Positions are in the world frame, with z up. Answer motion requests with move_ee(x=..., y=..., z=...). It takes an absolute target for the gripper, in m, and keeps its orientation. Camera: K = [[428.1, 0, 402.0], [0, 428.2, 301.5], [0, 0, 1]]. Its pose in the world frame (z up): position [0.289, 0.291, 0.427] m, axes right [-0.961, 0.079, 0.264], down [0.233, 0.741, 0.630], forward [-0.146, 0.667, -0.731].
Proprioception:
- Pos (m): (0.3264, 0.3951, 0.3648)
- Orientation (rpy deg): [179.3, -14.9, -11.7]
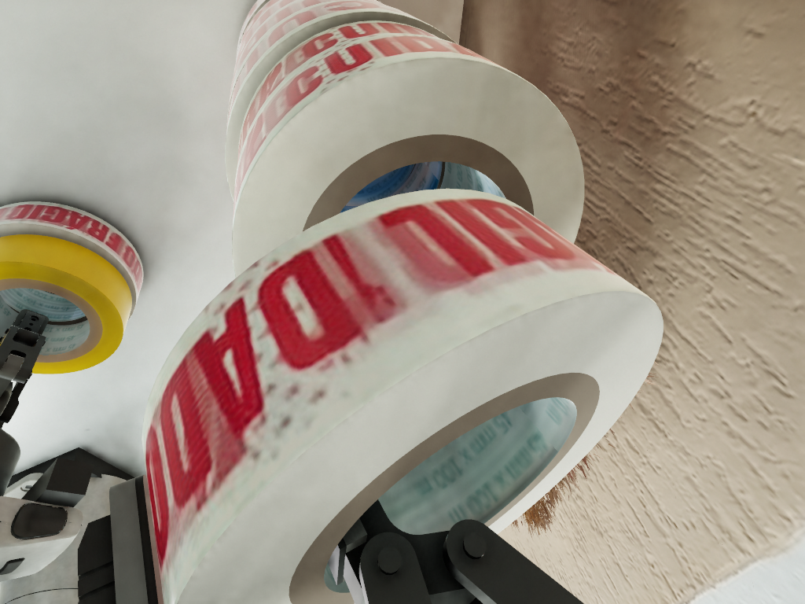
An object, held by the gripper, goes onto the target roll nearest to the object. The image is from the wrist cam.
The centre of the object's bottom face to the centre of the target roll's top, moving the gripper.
move_ee(x=0.2999, y=0.3806, z=0.3207)

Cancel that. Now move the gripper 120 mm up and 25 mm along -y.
move_ee(x=0.3264, y=0.3701, z=0.4848)
